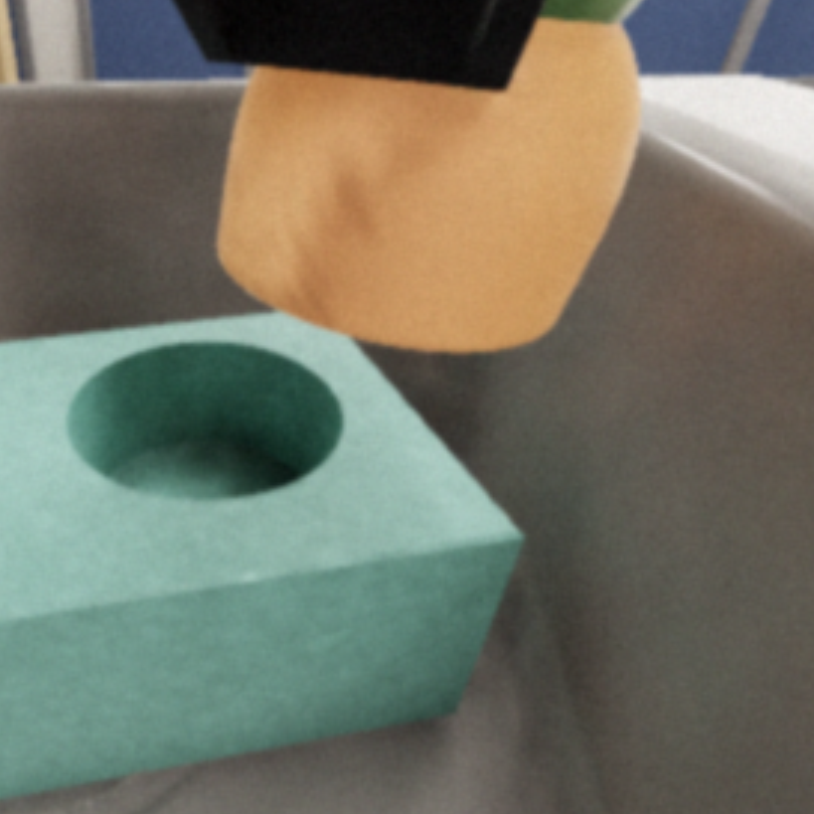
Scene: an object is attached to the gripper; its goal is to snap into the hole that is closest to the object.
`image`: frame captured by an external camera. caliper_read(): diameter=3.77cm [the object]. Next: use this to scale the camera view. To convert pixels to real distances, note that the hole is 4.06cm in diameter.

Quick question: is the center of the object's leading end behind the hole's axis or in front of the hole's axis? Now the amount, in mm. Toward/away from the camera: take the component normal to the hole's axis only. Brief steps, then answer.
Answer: Bottom at (376,267), hole at (202,407)
Gap along the axis ≈ 24.7 mm
Pushed straight in, it lands at (350,437)
Its miss has a component of 19.2 px toward the viewer
Scale that way ≈ 4.1 px/mm
Offset = 19.2 / 4.1 = 4.7 mm
Answer: In front, 4.7 mm
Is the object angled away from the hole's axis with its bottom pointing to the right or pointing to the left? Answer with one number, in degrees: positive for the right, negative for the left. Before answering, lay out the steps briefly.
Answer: Bottom at (376,267)
10 mm back along its center line: (404,180)
If it were straight, that would be at (390,179)
The difference has a component of 13.2 px to the right
At about 9.88 px/mm, that's 13.2 / 9.88 = 1.3 mm
Its top leans asin(1.3 / 10) = 7° that way, so its bottom points to the left
Answer: -7
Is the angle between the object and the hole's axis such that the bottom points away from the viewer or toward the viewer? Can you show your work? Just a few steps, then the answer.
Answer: Bottom at (376,267)
10 mm back along its center line: (404,180)
If it were straight, that would be at (390,179)
The difference has a component of 0.7 px toward the viewer
At about 2.78 px/mm, that's 0.7 / 2.78 = 0.3 mm
Its top leans asin(0.3 / 10) = 2° that way, so its bottom points away from the viewer
Answer: Away
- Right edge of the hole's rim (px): (343,417)
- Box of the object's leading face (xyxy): [215, 209, 554, 356]
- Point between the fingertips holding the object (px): (409,26)
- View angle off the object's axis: 68°
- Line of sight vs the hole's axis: 55°
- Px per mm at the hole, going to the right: 6.7
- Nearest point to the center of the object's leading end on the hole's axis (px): (201,248)
